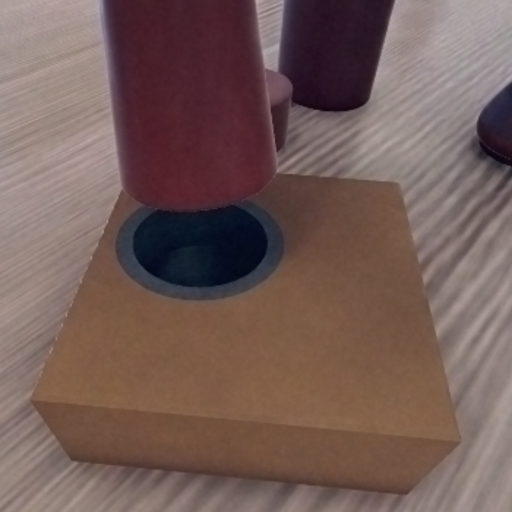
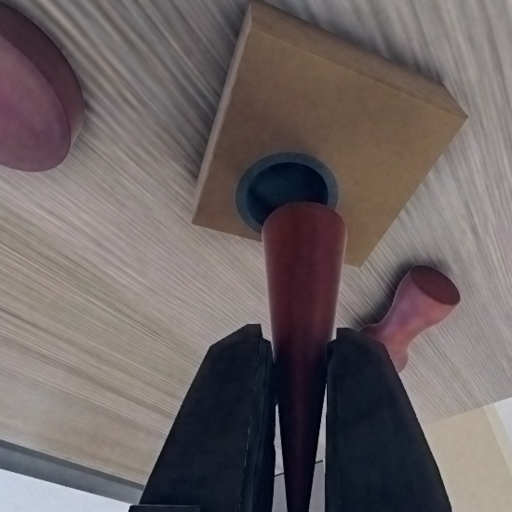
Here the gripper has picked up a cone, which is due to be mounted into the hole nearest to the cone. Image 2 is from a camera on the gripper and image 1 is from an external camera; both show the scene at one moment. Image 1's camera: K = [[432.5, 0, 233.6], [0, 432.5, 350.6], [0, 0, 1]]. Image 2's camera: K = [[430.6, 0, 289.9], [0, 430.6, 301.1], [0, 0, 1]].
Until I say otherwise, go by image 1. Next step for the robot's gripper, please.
Tilt the cone's rear end 5° right and 5° to the near side, pivoting on its leading end. Move the cone 3.8 mm to the far side. Then push it straight in.
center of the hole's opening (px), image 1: [200, 239]
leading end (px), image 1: [199, 170]
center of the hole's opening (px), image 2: [287, 199]
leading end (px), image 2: [304, 234]
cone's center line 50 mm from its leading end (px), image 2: [302, 397]
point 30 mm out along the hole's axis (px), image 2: [295, 267]
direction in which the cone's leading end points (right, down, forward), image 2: [0.03, -0.79, 0.61]
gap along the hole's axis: 16.2 mm
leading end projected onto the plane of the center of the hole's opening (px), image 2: [299, 200]
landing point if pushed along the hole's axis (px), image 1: [202, 252]
